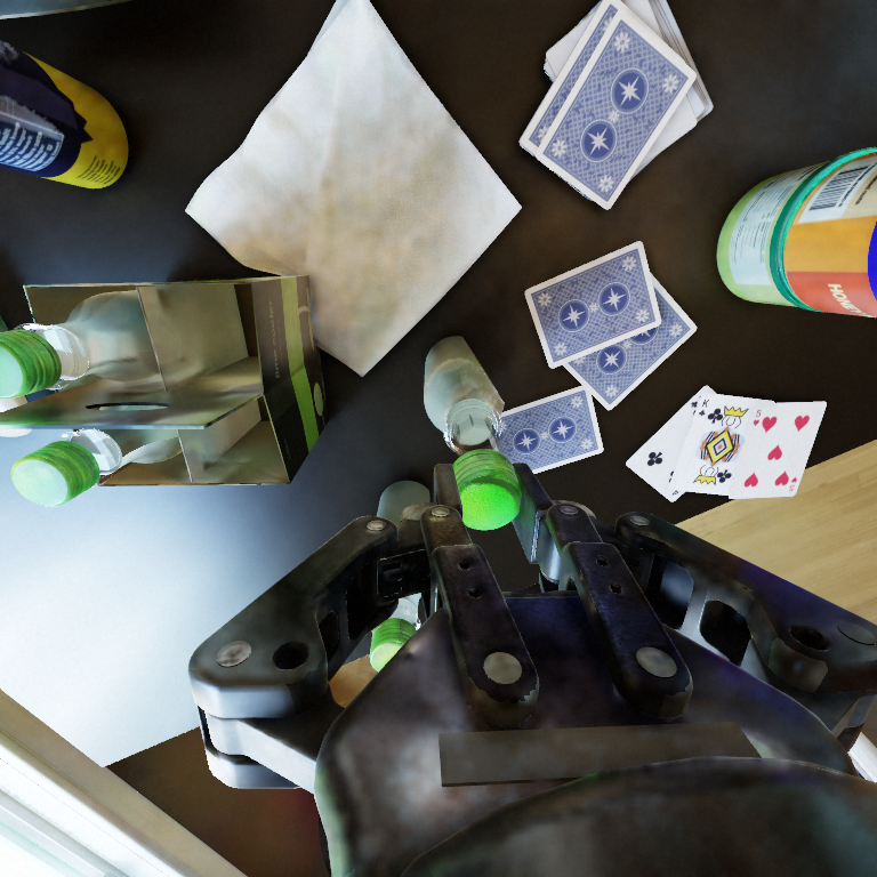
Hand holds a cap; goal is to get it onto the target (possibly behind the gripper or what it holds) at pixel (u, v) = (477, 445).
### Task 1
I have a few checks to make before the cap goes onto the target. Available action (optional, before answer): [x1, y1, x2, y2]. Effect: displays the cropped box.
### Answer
[400, 390, 540, 530]
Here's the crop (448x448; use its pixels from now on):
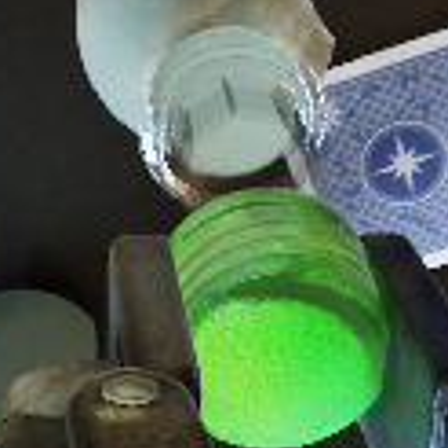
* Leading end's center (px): (259, 275)
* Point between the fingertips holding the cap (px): (255, 306)
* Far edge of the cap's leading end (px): (280, 355)
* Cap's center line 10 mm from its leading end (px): (272, 325)
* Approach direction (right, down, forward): [-0.02, -0.37, 0.93]
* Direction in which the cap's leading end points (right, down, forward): [-0.06, -0.51, 0.86]
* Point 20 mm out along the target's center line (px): (263, 238)
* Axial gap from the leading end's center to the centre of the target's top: 26.0 mm
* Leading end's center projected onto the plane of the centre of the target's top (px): (238, 190)
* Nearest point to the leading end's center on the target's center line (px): (269, 260)

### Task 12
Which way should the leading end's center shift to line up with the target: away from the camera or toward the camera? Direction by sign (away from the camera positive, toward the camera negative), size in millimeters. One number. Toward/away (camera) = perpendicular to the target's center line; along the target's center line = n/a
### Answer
-1.6

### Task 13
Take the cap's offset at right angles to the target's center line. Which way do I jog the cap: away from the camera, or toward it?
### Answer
toward

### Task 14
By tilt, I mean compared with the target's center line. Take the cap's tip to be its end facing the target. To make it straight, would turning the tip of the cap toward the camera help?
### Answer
No

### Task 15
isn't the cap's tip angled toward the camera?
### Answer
yes
